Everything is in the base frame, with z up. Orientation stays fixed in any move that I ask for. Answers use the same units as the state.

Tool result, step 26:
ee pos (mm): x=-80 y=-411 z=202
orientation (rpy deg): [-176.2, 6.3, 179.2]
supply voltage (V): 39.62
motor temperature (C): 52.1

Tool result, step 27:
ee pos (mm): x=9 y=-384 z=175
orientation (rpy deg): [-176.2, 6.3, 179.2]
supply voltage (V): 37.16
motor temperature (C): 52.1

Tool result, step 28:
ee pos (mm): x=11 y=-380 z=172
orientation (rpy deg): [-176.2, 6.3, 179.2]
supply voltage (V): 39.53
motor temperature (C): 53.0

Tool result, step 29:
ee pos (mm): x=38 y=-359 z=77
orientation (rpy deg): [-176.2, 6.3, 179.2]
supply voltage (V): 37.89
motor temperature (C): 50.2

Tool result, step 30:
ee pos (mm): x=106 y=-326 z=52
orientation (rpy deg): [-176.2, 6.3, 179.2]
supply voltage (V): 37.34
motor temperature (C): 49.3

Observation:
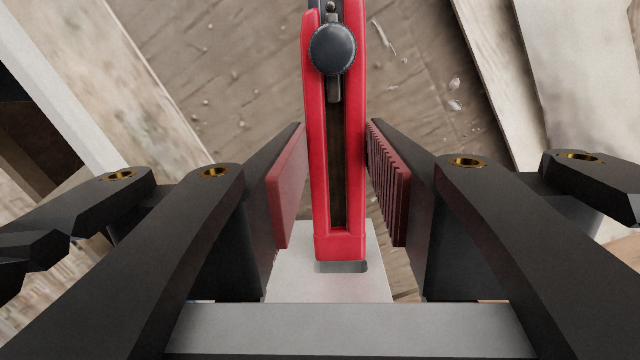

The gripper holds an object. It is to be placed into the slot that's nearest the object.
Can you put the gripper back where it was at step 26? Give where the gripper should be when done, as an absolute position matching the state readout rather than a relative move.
x=-80 y=-411 z=202
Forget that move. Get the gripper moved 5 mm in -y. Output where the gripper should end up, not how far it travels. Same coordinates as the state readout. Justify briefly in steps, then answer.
Now at x=106 y=-326 z=52
Move by x=0 y=-5 z=0
x: 106 + 0 = 106
y: -326 - 5 = -331
z: 52 + 0 = 52
Answer: x=106 y=-331 z=52
